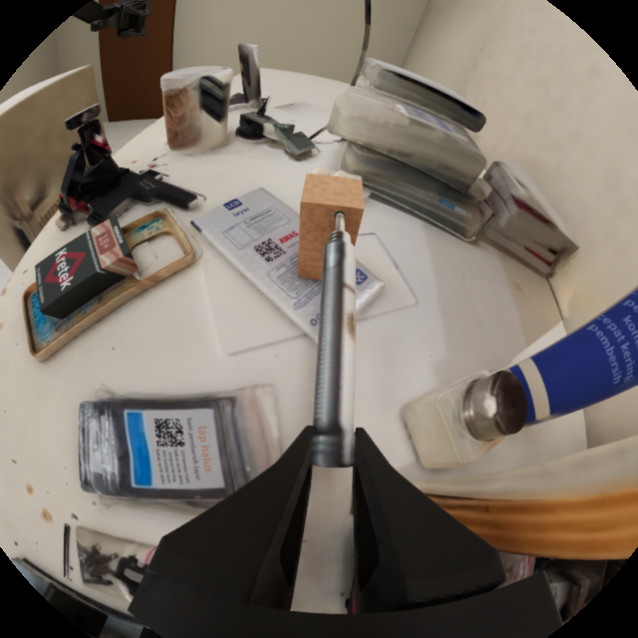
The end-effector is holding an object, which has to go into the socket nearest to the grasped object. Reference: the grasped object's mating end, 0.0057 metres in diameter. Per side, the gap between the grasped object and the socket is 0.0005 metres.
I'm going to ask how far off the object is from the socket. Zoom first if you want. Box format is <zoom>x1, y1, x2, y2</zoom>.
<zoom>300, 180, 400, 280</zoom>
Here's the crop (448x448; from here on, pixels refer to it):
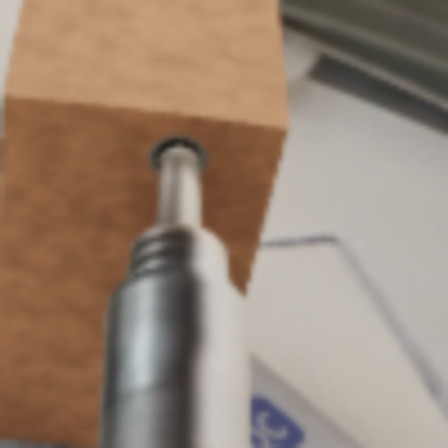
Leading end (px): (179, 160)
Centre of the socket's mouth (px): (178, 158)
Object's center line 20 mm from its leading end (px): (177, 273)
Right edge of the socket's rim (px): (203, 159)
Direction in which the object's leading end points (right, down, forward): [0.06, -0.91, 0.40]
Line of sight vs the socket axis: 38°
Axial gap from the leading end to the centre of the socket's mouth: 4.6 mm
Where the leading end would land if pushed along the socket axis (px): (179, 139)

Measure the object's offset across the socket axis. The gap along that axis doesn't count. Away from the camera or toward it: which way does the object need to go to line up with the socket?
away

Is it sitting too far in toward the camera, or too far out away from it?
Too far in toward the camera

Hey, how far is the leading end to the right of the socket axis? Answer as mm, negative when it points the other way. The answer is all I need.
0.2

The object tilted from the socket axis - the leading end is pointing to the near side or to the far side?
Near side

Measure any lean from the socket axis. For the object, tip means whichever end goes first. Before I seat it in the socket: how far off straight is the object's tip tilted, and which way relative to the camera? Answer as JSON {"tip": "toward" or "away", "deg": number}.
{"tip": "toward", "deg": 6}
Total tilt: 6°
